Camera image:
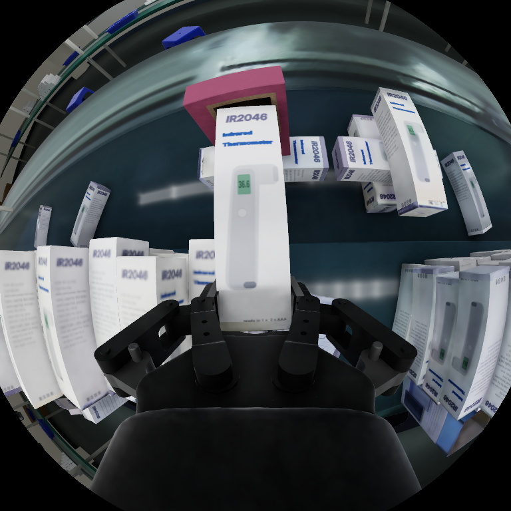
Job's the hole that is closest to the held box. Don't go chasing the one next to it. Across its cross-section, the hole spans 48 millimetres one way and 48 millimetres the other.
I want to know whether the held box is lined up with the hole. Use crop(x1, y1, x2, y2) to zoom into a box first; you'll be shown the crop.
crop(140, 30, 430, 320)
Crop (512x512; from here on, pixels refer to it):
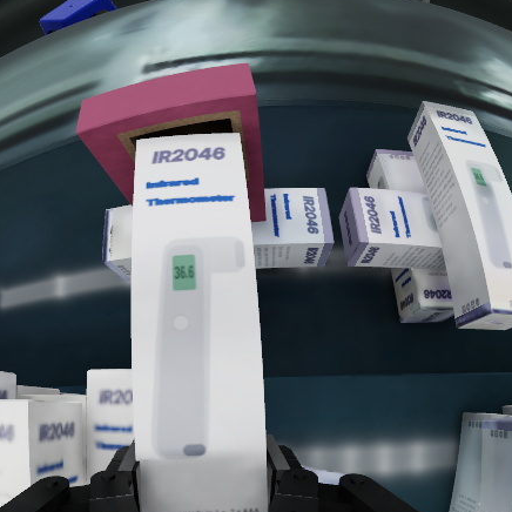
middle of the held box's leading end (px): [190, 163]
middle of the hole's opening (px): [189, 156]
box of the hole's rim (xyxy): [129, 118, 240, 189]
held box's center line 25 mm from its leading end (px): [192, 201]
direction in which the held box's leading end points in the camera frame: [-0.04, -1.00, 0.03]
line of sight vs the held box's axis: 50°
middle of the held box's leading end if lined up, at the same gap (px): [190, 161]
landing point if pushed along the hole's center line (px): [190, 159]

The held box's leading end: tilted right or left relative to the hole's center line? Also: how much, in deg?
1° right

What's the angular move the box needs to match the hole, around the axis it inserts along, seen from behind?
9 degrees counterclockwise

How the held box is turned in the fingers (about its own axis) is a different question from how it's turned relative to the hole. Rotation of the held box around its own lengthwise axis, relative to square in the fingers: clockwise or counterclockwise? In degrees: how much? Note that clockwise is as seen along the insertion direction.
1° counterclockwise
